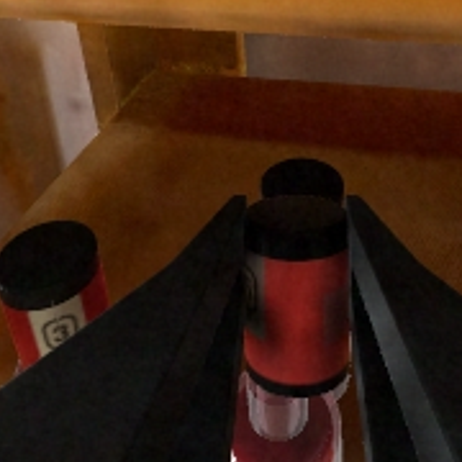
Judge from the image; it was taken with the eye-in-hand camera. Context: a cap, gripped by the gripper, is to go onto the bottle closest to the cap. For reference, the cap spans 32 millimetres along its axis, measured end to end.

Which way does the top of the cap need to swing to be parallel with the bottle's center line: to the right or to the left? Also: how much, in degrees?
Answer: left, 1 degree
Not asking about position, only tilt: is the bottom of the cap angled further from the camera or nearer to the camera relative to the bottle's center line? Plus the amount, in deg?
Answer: nearer, 21 degrees
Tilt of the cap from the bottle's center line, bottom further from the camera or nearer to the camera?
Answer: nearer
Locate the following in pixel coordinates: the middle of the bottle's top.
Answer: (277, 375)
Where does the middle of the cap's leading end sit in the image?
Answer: (297, 361)
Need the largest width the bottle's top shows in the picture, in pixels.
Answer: 62 px
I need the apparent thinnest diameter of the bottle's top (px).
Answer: 59 px
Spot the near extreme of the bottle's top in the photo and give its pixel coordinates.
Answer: (277, 406)
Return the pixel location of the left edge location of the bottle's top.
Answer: (246, 375)
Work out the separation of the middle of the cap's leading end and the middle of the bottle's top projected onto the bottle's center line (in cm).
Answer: 0.45 cm
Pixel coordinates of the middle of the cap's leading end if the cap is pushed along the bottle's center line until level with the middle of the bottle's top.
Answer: (297, 375)
